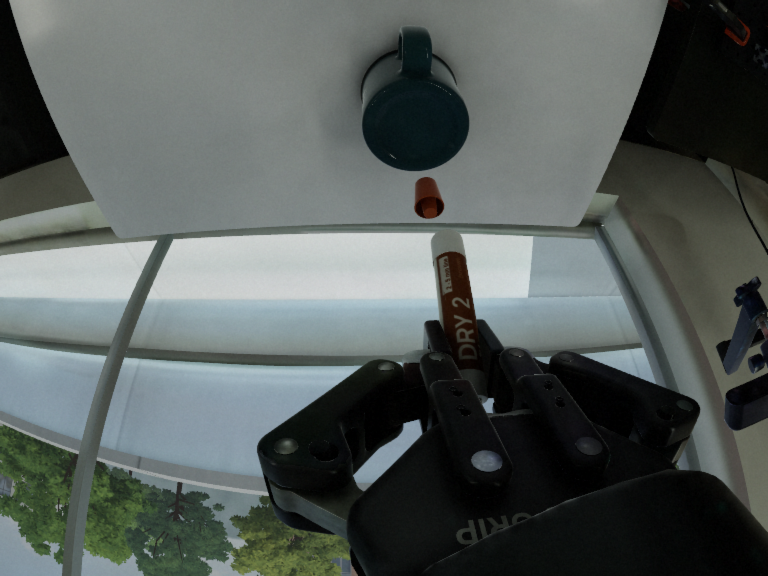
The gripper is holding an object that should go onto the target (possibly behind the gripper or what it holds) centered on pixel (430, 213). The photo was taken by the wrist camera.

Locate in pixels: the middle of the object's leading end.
[446, 240]
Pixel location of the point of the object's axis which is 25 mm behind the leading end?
[452, 275]
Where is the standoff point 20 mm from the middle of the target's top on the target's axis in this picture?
[434, 236]
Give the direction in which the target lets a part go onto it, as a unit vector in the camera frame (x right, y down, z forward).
[-0.02, -0.79, 0.61]
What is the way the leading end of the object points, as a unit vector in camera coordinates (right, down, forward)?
[0.00, -0.79, 0.61]
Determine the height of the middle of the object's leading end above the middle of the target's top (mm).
29
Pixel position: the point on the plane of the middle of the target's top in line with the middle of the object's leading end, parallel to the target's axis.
[439, 206]
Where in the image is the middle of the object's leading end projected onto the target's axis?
[435, 246]
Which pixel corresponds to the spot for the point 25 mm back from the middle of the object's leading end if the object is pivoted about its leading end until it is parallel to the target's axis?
[452, 275]
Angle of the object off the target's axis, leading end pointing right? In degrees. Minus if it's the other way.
1
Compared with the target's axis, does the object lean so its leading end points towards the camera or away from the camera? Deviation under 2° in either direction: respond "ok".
ok
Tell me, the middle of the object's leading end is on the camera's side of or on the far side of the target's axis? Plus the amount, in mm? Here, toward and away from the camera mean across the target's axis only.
4 mm to the camera's side
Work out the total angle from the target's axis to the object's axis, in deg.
1
